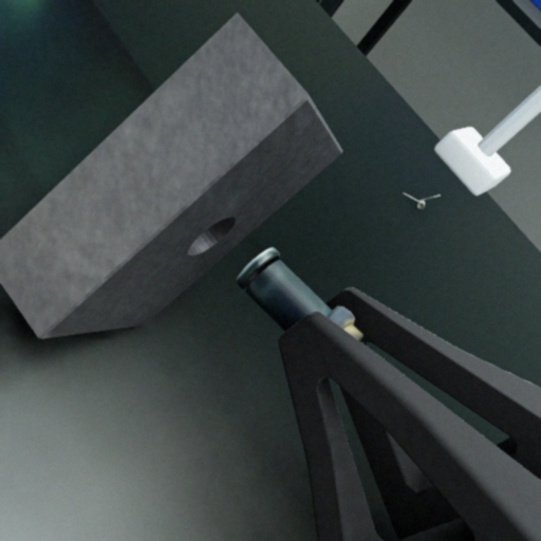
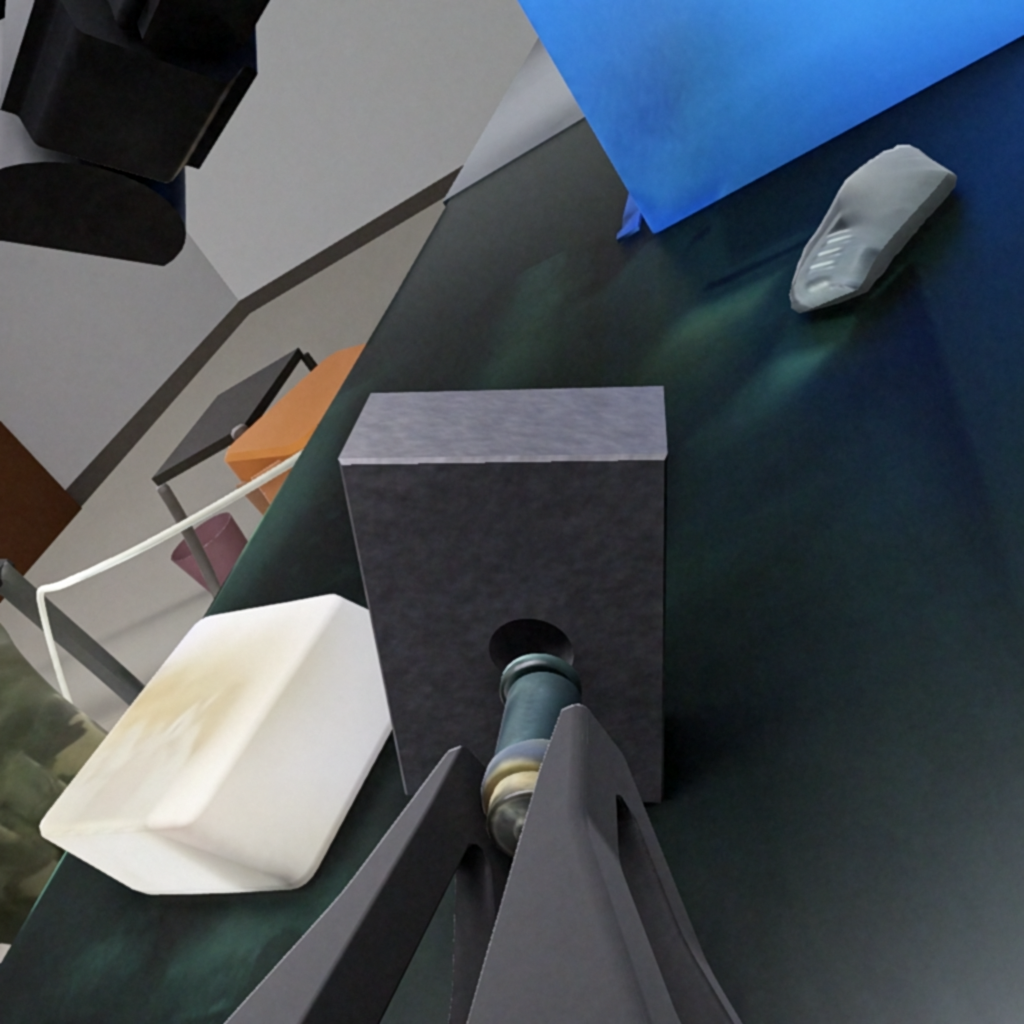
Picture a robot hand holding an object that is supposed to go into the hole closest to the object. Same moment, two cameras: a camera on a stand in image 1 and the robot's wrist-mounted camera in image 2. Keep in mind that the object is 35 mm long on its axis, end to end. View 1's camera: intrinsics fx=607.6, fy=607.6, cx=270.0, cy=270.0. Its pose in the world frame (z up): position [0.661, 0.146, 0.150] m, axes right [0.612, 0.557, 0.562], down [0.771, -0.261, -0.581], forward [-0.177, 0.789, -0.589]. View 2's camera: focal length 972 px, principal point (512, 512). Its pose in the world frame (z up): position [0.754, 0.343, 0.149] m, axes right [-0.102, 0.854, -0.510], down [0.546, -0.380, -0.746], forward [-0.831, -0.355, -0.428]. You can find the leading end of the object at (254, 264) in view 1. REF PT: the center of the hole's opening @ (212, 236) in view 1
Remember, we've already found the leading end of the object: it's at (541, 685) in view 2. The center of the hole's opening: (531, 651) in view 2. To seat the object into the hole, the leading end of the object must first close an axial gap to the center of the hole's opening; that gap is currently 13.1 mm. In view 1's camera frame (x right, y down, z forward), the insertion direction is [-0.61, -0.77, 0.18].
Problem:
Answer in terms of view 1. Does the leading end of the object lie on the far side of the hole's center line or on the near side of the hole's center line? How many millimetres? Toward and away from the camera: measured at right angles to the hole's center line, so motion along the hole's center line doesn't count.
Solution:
Far side, 2.3 mm

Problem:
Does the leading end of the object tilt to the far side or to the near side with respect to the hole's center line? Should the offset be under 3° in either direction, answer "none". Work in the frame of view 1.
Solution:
none

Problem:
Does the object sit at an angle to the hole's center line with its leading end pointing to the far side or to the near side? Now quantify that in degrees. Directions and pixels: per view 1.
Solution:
Far side, 0.3°
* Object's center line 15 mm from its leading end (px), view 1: (292, 304)
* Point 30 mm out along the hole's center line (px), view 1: (279, 322)
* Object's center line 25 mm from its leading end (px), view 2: (530, 788)
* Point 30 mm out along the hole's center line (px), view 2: (515, 773)
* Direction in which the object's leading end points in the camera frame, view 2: [0.10, -0.48, 0.87]
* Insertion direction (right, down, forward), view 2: [0.10, -0.55, 0.83]
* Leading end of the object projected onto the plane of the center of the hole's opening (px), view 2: (546, 636)
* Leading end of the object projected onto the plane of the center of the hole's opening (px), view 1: (226, 228)

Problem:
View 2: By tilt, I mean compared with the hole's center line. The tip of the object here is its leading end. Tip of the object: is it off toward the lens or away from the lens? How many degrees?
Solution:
Away from the lens, 4.6°
